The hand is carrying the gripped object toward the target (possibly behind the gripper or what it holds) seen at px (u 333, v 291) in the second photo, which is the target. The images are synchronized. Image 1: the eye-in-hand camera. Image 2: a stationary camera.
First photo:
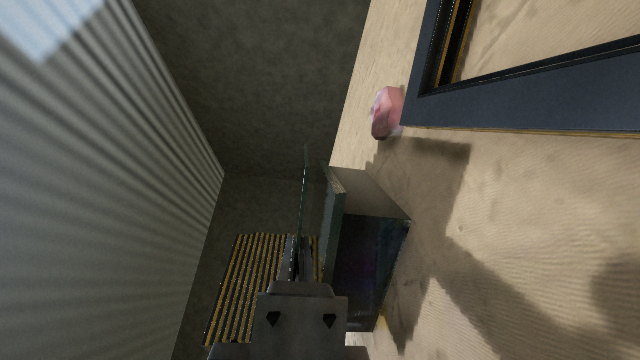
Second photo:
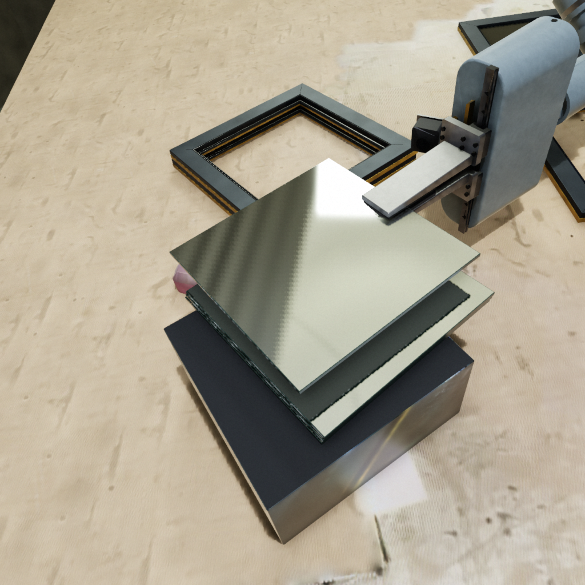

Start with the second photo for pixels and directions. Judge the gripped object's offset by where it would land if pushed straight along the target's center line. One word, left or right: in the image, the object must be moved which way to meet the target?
right

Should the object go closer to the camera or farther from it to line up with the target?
Closer
